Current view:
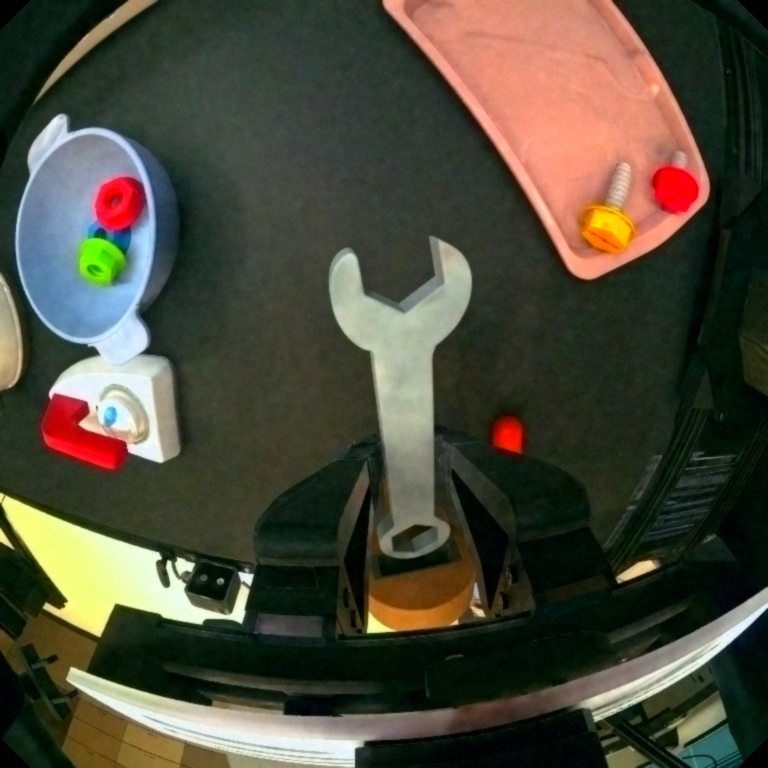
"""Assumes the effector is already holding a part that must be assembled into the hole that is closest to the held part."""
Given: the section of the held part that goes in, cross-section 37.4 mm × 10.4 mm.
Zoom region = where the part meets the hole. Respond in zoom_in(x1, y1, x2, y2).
zoom_in(260, 270, 600, 610)
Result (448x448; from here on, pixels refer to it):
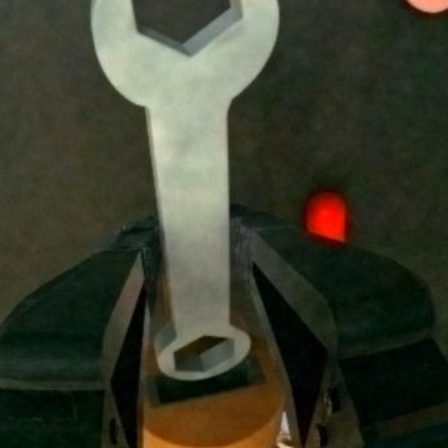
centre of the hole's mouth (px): (205, 381)
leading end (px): (204, 368)
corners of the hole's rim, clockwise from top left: (154, 377), (247, 357), (257, 382), (159, 404)
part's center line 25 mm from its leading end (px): (202, 337)
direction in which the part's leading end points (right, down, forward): [0.10, 0.84, 0.54]
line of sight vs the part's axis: 30°
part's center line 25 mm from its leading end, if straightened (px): (201, 330)
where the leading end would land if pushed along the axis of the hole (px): (204, 373)
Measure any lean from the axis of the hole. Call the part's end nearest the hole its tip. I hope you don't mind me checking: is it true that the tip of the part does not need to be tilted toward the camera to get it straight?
No
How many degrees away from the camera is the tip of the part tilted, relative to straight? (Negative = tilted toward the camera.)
8°
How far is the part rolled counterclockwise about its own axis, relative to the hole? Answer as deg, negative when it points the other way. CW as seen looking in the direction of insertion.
1
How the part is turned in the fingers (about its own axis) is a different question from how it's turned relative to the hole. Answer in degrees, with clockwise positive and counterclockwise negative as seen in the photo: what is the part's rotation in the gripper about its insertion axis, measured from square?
-8°
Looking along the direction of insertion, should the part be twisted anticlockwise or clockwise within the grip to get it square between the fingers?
clockwise
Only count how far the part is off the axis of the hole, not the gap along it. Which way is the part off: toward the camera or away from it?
Away from the camera, 4.4 mm.
